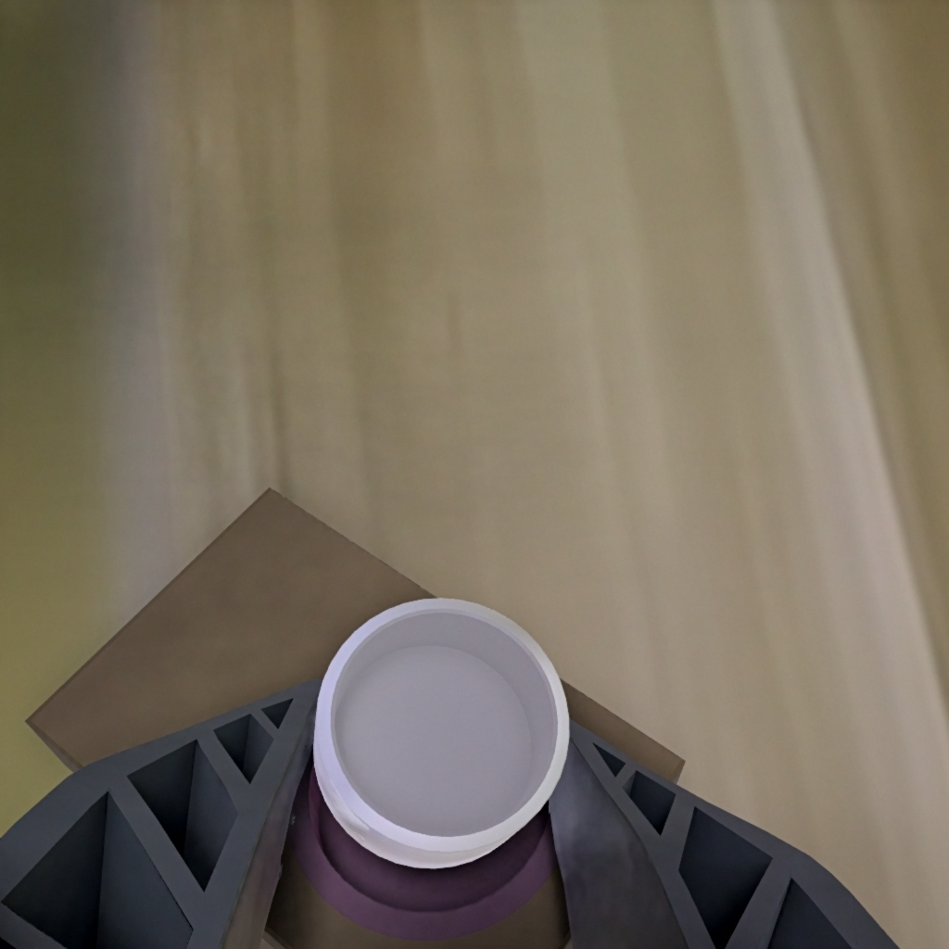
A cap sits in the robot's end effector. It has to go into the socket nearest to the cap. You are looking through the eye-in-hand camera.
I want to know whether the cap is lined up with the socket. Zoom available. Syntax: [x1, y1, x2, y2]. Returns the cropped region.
[150, 509, 590, 949]
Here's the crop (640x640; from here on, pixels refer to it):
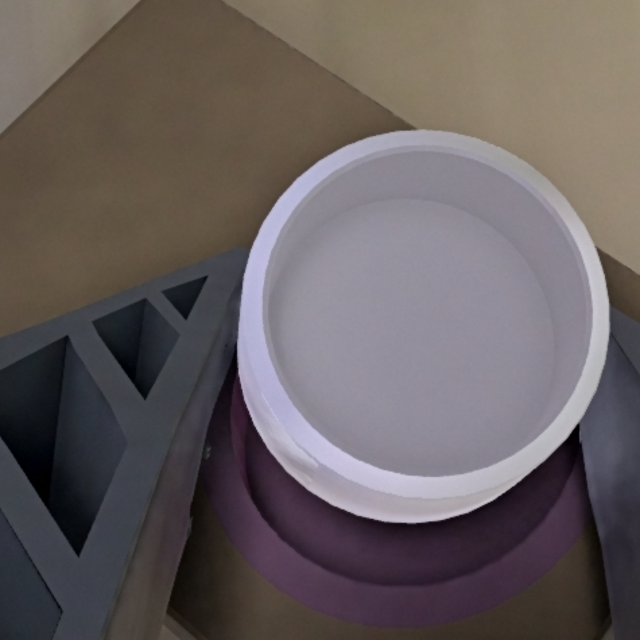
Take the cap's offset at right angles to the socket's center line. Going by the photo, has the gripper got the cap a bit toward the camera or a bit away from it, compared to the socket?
A bit away from the camera, 2.2 mm.
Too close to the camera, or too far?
Too far.
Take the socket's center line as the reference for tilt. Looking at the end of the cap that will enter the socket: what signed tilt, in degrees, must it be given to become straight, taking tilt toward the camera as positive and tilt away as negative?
10°
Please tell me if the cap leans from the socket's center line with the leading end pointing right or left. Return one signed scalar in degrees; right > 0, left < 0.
-9
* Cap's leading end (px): (407, 346)
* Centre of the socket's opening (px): (407, 400)
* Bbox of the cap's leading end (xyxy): [236, 184, 571, 525]
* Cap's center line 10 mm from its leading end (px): (422, 316)
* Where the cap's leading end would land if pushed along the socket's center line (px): (410, 374)
